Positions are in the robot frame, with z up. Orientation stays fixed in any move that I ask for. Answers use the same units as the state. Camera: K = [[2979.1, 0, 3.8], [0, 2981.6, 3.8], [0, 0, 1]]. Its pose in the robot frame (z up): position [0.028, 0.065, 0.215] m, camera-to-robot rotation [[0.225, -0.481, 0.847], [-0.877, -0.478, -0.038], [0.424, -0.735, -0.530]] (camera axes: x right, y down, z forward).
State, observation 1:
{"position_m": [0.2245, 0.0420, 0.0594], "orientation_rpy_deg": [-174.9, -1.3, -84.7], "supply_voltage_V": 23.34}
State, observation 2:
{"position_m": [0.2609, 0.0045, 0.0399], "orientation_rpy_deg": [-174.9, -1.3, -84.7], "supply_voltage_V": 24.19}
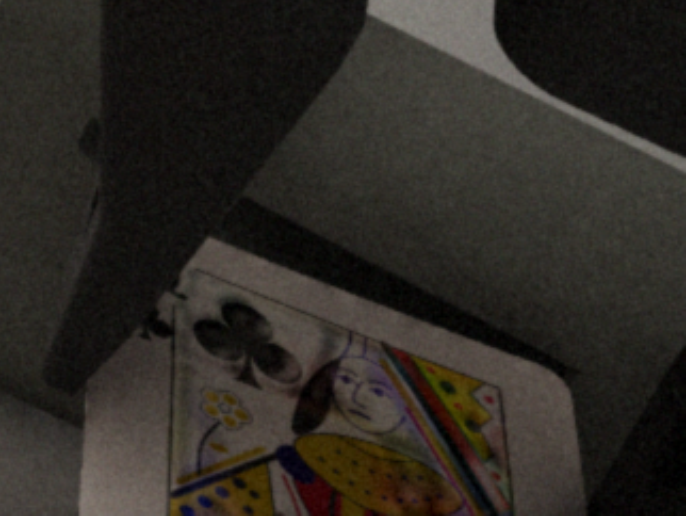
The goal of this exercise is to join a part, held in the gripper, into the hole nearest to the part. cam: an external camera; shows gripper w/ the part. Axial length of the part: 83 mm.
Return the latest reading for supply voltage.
24.19 V

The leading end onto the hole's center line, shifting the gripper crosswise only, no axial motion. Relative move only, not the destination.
[0.0000, -0.0002, -0.0054]
